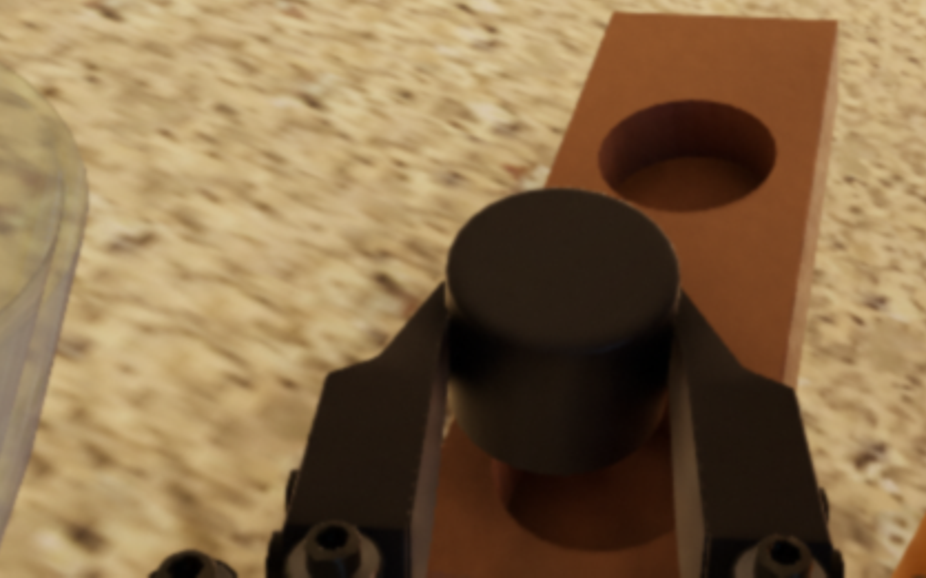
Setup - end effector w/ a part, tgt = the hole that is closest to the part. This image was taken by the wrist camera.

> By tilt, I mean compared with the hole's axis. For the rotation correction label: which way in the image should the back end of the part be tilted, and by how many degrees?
Left, 9°
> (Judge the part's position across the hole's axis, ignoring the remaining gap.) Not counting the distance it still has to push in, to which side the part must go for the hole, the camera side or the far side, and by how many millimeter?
To the camera side, 1.6 mm.
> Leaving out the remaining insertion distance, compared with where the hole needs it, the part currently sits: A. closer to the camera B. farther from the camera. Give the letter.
B
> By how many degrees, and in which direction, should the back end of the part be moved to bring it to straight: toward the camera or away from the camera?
2°, away from the camera
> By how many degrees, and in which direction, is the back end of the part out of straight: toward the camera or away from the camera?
2°, toward the camera
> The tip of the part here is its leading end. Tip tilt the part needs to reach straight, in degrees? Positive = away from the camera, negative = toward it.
-2°
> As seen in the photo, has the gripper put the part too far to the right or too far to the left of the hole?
It has put it too far to the left.
